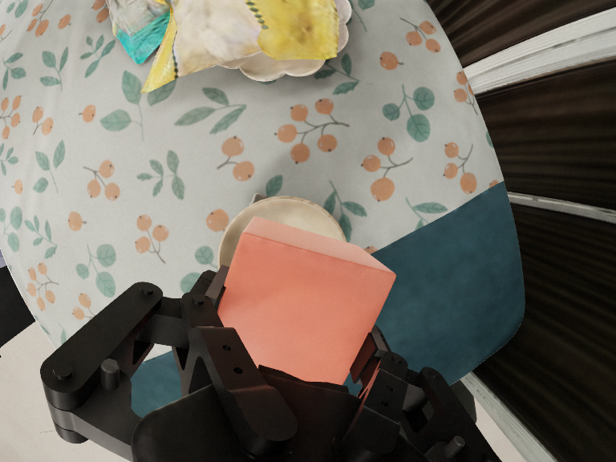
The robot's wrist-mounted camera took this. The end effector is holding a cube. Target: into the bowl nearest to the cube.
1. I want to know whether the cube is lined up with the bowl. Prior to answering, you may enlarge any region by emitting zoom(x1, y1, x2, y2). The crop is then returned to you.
zoom(170, 120, 400, 350)
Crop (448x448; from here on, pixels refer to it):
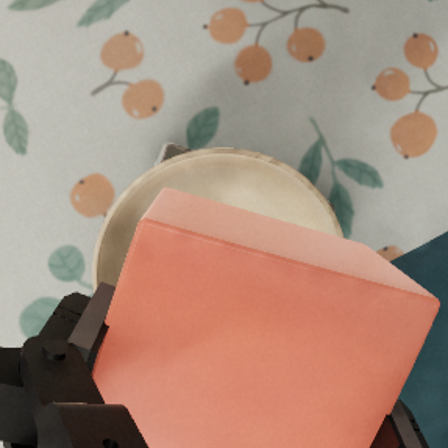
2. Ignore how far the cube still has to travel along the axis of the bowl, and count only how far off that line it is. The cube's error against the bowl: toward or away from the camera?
Toward
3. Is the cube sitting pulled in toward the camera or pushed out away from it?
Pulled in toward the camera, 6.0 mm.
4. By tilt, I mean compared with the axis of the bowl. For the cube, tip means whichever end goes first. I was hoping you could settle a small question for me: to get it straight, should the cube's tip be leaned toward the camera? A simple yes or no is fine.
Yes
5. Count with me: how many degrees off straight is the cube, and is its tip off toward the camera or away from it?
2 degrees, away from the camera.
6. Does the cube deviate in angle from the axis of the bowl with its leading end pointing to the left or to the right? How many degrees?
right, 1 degree
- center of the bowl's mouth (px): (222, 280)
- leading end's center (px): (228, 316)
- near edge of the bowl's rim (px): (202, 154)
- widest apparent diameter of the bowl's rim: 246 px
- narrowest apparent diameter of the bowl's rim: 235 px
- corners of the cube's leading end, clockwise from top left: (168, 171), (367, 246), (282, 439), (96, 380)
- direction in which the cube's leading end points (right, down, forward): [-0.11, -0.15, 0.98]
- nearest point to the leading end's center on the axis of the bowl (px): (230, 333)
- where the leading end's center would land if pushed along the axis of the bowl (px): (220, 267)
